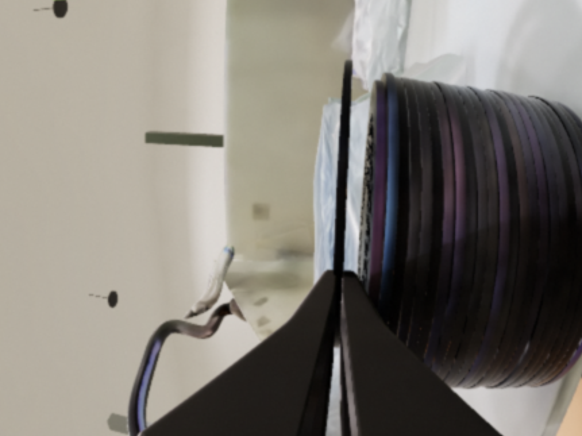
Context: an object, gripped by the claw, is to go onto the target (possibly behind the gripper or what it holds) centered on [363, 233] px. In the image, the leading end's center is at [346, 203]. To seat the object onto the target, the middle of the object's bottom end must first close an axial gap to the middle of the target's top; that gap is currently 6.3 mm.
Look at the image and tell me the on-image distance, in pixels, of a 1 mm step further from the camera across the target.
0.1

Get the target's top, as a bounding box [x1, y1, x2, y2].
[353, 79, 376, 386]

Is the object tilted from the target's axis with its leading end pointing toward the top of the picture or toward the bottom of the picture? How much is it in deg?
up, 1 degree

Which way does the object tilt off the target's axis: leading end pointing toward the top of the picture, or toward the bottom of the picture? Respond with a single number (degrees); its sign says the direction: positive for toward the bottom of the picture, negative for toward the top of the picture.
-1

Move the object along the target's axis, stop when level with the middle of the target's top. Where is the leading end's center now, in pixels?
[364, 205]

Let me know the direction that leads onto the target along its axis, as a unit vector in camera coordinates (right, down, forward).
[1.00, 0.06, 0.01]

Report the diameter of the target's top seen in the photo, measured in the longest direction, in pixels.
307 px

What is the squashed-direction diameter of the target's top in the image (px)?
13 px

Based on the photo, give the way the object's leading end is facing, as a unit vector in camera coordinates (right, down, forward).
[1.00, 0.04, 0.01]

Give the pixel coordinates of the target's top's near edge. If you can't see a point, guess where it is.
[371, 241]
